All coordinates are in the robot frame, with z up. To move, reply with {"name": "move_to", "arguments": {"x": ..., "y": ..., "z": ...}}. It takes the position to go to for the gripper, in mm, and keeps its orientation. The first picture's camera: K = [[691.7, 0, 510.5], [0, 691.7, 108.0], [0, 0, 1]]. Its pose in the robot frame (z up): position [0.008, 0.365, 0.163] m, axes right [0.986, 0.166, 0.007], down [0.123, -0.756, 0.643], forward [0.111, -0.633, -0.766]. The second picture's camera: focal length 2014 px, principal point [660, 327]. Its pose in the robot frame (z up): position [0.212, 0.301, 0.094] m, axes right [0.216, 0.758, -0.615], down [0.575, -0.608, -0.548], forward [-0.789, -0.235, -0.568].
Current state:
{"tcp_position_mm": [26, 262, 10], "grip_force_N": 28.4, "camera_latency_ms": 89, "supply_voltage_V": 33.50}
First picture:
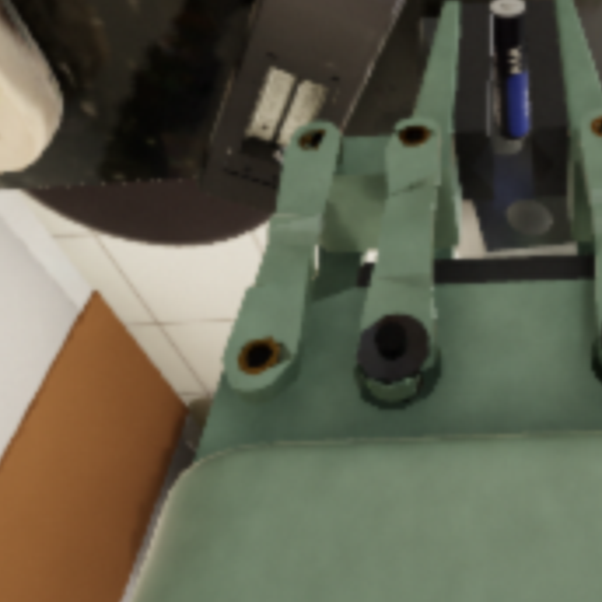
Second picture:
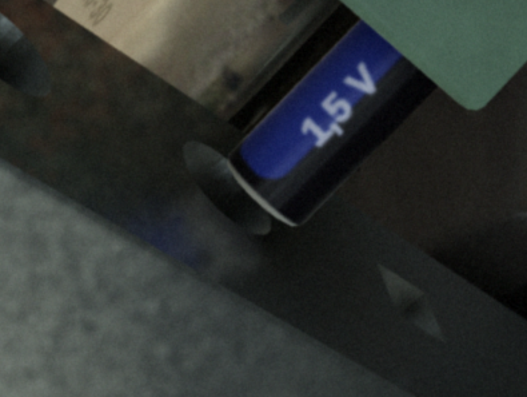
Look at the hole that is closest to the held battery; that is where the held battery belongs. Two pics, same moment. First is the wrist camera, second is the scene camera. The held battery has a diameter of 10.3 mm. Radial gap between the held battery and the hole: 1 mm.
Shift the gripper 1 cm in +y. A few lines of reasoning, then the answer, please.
Now at [26, 262, 10]
Move by [0, 10, 0]
x: 26 + 0 = 26
y: 262 + 10 = 272
z: 10 + 0 = 10
Final answer: {"name": "move_to", "arguments": {"x": 26, "y": 272, "z": 10}}
